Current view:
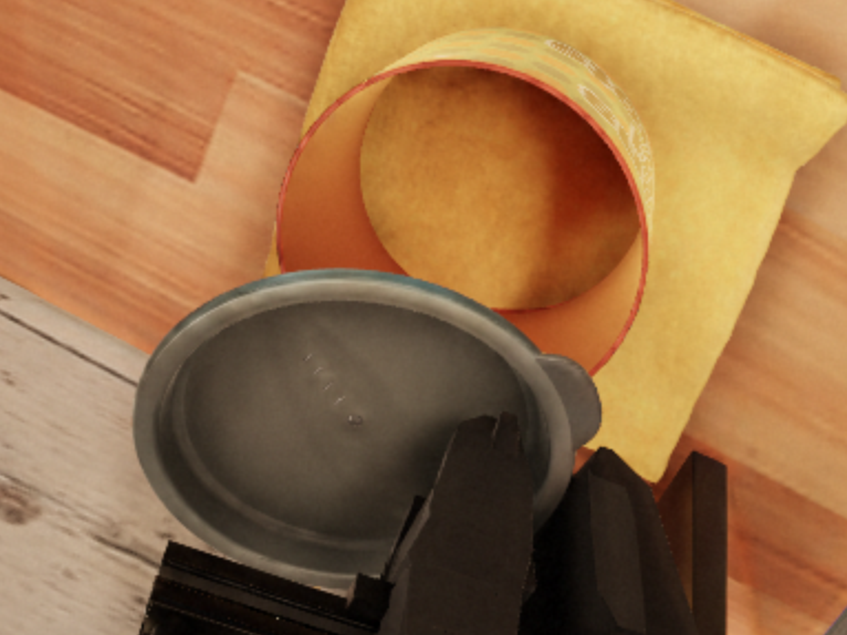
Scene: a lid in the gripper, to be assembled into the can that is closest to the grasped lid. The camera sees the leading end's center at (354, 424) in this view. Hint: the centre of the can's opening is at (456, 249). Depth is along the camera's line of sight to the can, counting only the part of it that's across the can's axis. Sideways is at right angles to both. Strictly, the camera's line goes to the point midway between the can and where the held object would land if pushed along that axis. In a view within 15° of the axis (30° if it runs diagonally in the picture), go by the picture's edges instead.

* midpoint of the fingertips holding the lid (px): (522, 483)
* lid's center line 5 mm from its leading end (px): (352, 448)
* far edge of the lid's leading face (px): (283, 527)
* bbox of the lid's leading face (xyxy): [173, 277, 539, 541]
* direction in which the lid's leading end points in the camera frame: [-0.02, -0.70, 0.72]
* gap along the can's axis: 28.7 mm
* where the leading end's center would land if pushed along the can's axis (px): (398, 352)
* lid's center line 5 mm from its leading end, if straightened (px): (345, 439)

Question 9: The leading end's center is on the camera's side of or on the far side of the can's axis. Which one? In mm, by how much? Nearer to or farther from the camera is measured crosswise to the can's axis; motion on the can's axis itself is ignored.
21.9 mm to the far side

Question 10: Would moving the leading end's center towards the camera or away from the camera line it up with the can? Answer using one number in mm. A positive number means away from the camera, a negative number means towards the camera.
-21.9

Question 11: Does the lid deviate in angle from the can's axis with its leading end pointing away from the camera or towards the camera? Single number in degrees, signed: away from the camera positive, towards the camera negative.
-11

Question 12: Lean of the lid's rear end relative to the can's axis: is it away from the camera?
yes

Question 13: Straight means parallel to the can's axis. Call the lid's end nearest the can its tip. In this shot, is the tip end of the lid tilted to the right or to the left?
It's tilted to the left.
